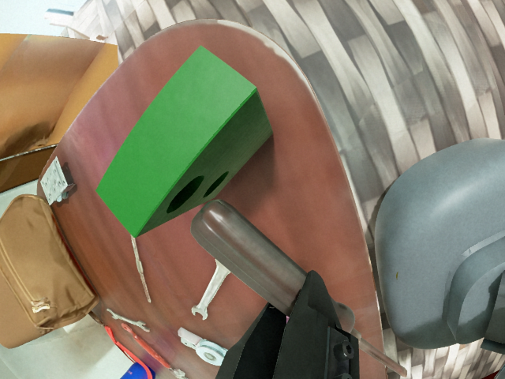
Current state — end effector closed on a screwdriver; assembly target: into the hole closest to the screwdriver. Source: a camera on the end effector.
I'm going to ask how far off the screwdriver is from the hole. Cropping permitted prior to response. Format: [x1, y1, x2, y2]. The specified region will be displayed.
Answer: [140, 120, 360, 340]
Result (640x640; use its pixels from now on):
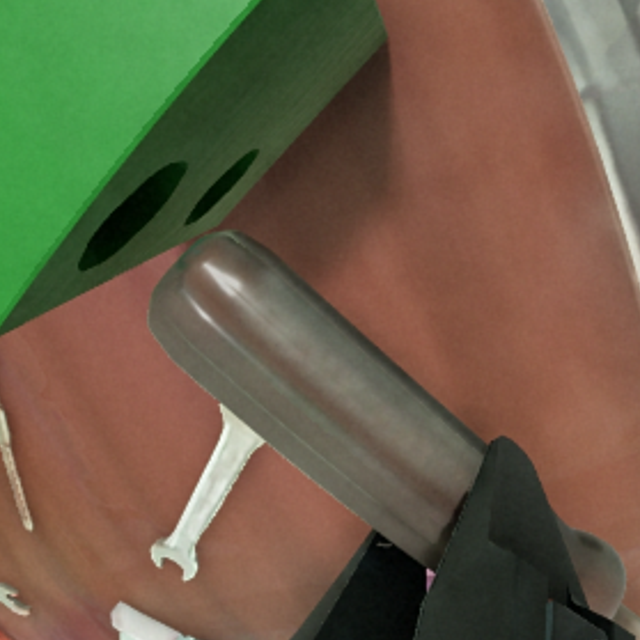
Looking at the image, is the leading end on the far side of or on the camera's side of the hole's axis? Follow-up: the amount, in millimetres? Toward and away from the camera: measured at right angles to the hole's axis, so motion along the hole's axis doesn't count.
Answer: camera's side, 0.5 mm
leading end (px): x=178, y=264
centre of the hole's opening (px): x=133, y=216
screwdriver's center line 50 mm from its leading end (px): x=441, y=494
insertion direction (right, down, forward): [-0.73, -0.69, 0.02]
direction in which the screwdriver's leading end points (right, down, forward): [-0.74, -0.67, 0.03]
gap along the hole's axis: 9.4 mm
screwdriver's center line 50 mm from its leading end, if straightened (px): x=436, y=498
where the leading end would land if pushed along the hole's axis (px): x=131, y=217
